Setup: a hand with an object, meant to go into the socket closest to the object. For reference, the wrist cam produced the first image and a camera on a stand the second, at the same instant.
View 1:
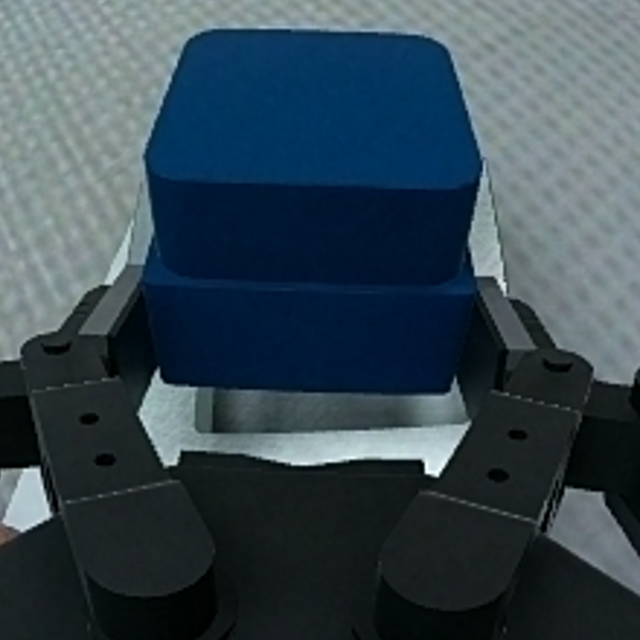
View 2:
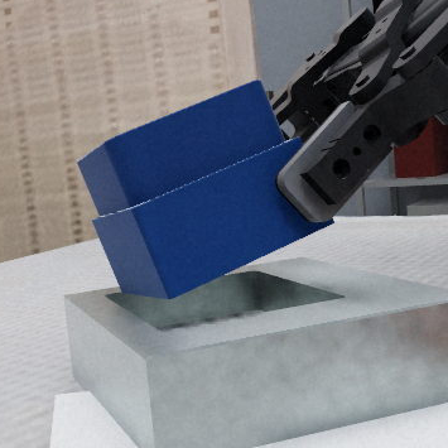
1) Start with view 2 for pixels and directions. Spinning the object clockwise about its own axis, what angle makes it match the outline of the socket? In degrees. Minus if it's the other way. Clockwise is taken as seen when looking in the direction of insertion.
0
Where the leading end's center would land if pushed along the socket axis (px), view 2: (223,297)
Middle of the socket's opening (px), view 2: (214,295)
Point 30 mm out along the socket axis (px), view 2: (207,216)
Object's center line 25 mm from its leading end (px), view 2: (193,197)
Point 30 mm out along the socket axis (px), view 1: (317,244)
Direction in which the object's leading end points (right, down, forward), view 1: [-0.01, 0.78, 0.62]
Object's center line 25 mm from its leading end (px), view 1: (312,207)
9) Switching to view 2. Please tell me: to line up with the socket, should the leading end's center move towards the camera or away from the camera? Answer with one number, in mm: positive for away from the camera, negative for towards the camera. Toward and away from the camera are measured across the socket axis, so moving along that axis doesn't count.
2.9
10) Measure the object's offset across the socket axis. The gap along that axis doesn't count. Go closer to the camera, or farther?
Farther.
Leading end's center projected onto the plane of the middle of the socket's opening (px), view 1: (315,313)
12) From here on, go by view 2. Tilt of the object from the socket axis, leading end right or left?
Right
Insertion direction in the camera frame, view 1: [0.14, 0.59, 0.79]
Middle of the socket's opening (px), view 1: (330,307)
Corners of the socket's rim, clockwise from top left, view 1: (213,210), (447,194), (473,423), (192,434)
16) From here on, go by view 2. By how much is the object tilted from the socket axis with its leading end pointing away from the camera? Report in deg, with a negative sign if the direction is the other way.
-1
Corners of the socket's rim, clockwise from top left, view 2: (102,295), (255,270), (348,297), (159,330)
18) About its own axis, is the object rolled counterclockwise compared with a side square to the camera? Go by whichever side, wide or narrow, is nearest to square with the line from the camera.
Yes
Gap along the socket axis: 13.7 mm
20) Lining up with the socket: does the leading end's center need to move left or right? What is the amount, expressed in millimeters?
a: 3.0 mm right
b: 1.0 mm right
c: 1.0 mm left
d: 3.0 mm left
d
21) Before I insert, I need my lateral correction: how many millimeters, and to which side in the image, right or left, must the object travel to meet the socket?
3.0 mm, left
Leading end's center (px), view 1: (309,287)
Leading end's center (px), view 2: (219,260)
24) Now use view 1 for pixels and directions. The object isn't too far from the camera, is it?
No, it isn't.
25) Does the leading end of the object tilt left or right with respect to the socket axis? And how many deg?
11° left
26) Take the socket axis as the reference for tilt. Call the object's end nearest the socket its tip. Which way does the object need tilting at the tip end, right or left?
Right
